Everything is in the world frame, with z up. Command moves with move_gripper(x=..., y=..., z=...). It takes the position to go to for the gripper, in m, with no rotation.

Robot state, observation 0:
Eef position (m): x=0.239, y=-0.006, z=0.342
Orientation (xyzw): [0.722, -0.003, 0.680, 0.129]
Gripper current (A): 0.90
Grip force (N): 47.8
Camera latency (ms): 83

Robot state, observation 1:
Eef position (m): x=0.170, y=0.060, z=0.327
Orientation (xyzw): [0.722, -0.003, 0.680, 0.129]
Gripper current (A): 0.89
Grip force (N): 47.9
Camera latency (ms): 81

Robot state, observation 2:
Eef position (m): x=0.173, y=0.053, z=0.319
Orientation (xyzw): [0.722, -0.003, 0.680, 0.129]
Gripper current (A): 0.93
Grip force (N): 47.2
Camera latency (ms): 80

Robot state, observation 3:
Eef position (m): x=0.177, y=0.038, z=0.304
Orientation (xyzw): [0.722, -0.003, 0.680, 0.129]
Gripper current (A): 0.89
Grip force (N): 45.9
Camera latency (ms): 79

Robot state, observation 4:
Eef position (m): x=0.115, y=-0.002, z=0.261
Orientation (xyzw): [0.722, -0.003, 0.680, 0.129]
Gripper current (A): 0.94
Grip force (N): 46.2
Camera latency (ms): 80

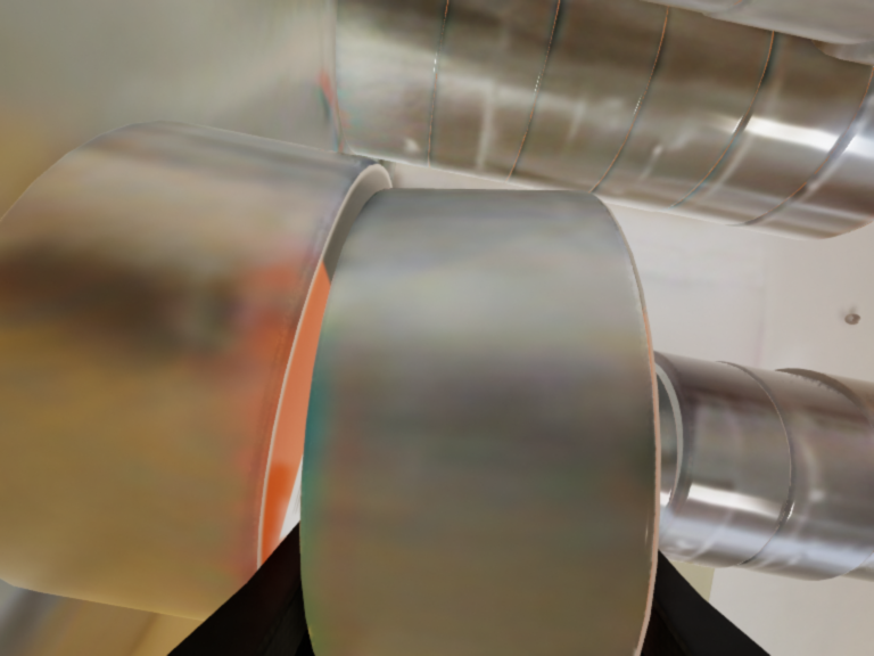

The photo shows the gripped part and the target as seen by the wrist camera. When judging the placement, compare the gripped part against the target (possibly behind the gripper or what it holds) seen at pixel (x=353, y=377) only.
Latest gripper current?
0.94 A
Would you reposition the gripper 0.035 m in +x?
move_gripper(x=0.150, y=-0.002, z=0.261)
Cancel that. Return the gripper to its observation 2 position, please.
move_gripper(x=0.173, y=0.053, z=0.319)
